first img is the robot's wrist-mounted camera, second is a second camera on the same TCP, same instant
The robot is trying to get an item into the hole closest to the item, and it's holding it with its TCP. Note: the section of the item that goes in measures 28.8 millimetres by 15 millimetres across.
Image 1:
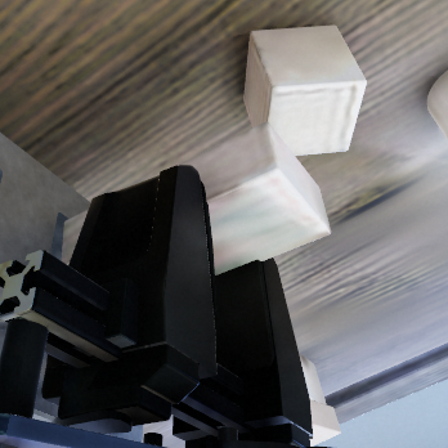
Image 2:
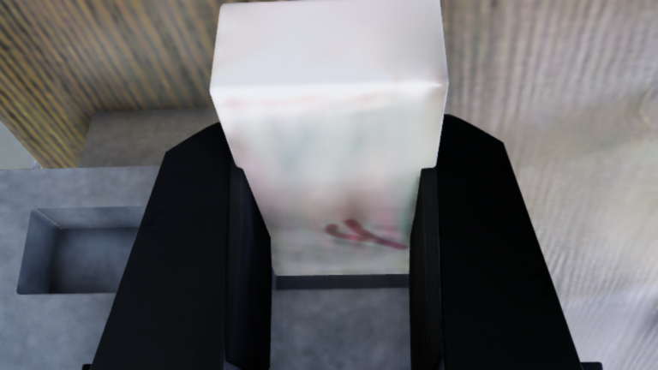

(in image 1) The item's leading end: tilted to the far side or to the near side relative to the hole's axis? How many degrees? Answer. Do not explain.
4° to the near side
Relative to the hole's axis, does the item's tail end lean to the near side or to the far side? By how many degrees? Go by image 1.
4° to the far side
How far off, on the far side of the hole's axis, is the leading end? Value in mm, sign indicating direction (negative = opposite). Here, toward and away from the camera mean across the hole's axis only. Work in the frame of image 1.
-0.1
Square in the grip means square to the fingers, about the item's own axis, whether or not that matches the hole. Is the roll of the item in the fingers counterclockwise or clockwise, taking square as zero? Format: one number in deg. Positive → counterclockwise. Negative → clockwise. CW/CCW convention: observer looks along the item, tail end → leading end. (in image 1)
+1
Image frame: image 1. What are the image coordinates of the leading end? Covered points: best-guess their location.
(97, 269)
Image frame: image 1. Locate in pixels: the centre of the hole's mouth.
(94, 270)
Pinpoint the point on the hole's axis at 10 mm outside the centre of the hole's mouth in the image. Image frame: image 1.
(124, 261)
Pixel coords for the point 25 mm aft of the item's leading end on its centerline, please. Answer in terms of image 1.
(176, 234)
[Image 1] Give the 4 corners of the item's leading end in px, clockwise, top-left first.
(62, 220), (130, 268), (130, 315), (59, 269)
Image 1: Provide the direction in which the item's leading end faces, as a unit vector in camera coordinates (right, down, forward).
[-0.84, 0.39, 0.38]
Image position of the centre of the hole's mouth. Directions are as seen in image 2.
(347, 243)
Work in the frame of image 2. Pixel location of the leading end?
(346, 241)
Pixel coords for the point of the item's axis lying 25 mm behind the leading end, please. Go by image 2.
(341, 179)
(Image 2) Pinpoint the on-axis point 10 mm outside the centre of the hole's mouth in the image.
(345, 227)
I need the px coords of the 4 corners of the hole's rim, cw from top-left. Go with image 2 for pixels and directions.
(269, 202), (424, 198), (430, 287), (266, 290)
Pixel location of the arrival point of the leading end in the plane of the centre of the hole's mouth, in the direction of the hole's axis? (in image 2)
(346, 243)
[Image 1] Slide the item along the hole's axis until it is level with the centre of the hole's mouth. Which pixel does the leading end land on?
(94, 270)
